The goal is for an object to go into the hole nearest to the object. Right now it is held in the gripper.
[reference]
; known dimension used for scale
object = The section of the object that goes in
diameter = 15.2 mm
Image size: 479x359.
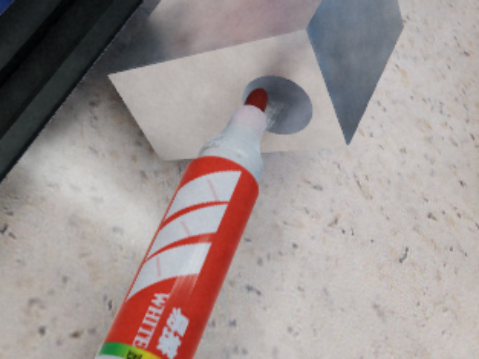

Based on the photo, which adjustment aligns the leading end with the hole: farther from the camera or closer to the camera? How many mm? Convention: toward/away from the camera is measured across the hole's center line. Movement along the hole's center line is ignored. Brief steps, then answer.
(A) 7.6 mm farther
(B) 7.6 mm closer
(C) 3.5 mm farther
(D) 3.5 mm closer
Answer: Leading end at [261, 90], hole at [276, 106]
Gap along the axis ≈ 1.5 mm
Pushed straight in, it lands at [264, 85]
Its miss has a component of 12.4 px closer to the camera
Scale that way ≈ 3.55 px/mm
Offset = 12.4 / 3.55 = 3.5 mm
Answer: C
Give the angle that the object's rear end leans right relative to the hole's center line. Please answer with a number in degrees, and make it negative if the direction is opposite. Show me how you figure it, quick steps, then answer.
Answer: Leading end at [261, 90]
50 mm back along its center line: [178, 281]
If it were straight, that would be at [157, 270]
The difference has a component of 23.5 px right
At about 5.52 px/mm, that's 23.5 / 5.52 = 4.3 mm
Its rear end leans asin(4.3 / 50) = 5° that way, so its leading end points left
Answer: 5
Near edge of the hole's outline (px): [291, 80]
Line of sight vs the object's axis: 44°
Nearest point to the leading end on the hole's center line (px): [274, 110]
